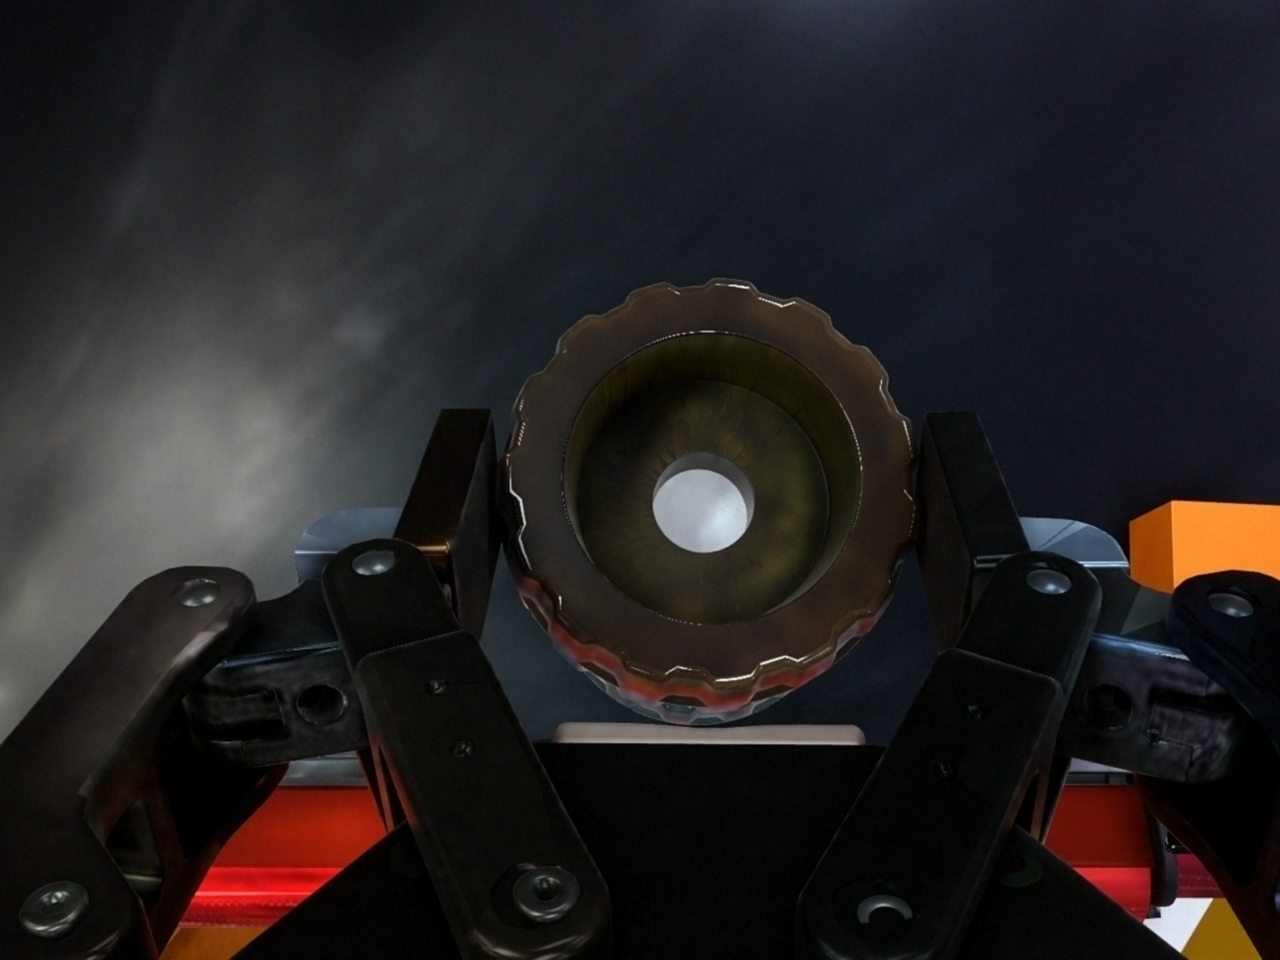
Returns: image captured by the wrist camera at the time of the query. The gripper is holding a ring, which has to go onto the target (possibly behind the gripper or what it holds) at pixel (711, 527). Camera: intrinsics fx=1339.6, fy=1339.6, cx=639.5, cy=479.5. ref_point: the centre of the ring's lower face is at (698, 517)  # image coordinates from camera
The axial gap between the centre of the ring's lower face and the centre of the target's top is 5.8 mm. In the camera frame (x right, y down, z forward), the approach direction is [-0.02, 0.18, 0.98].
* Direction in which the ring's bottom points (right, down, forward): [-0.01, 0.21, 0.98]
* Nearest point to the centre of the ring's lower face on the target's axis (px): (714, 522)
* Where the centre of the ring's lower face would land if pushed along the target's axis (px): (696, 522)
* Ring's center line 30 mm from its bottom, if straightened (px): (713, 483)
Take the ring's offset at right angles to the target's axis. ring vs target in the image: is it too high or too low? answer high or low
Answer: high
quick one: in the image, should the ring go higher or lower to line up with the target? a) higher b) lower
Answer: b
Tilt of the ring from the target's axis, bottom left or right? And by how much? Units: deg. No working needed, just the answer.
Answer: Right, 0.5 degrees
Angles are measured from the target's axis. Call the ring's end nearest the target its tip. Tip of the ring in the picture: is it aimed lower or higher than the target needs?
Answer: lower
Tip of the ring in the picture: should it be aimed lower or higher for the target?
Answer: higher
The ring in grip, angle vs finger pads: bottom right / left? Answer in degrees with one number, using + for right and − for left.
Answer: -3.4
